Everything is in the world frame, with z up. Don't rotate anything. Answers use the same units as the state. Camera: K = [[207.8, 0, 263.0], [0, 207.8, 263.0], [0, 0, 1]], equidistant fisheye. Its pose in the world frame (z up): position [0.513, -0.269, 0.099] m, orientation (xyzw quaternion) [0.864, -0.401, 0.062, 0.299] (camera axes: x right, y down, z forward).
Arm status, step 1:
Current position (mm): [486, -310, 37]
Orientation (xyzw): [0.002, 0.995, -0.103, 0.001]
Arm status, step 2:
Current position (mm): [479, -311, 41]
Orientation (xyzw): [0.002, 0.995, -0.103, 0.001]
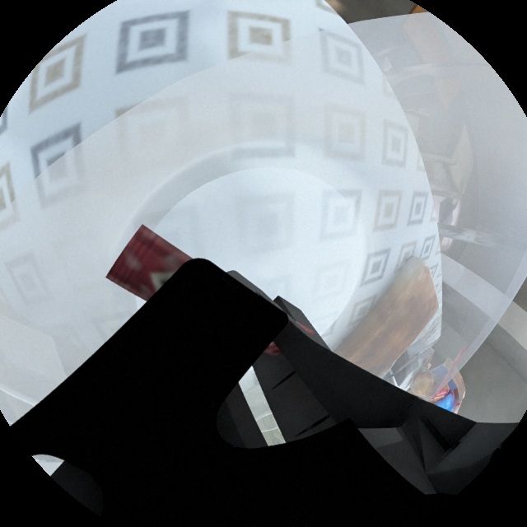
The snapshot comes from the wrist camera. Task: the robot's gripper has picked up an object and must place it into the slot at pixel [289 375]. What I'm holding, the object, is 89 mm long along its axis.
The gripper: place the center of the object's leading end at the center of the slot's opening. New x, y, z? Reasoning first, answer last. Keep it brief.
Now at [479, -311, 41]
Move by [-13, -5, 10]
x: 479 - 13 = 466
y: -311 - 5 = -316
z: 41 + 10 = 51
So: [466, -316, 51]

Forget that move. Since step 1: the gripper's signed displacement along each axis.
[-7, -1, 4]

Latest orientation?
[0.002, 0.995, -0.103, 0.001]
